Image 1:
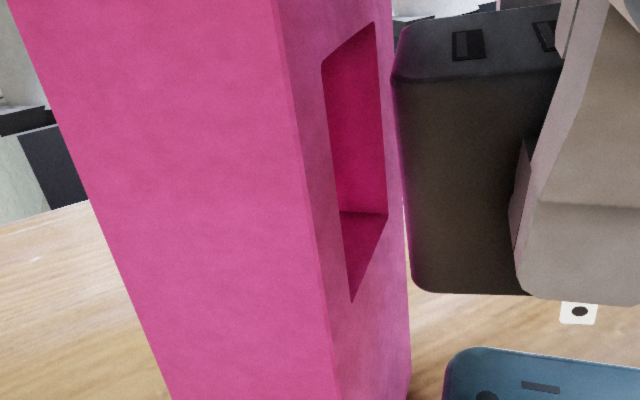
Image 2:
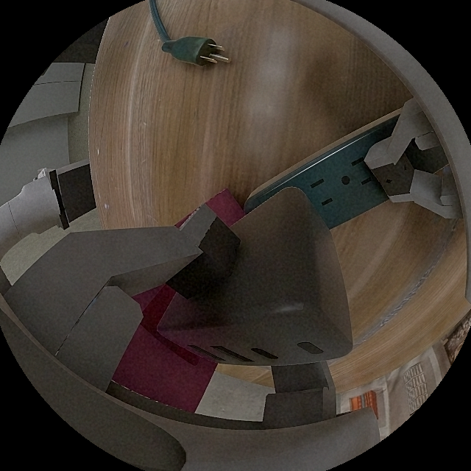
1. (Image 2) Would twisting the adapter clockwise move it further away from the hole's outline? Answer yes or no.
No
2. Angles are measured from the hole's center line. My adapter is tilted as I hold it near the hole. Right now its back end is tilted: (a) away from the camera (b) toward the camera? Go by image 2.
b
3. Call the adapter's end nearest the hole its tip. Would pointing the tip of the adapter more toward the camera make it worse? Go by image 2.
No
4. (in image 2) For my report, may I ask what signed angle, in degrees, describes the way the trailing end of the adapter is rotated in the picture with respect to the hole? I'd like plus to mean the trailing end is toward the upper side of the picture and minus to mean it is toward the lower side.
+3.7°
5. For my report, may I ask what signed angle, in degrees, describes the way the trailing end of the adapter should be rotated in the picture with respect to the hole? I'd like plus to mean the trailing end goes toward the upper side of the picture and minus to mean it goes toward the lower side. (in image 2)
-3.7°
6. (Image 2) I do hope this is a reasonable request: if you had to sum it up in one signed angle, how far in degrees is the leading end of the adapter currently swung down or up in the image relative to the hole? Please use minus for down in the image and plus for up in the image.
-3.7°
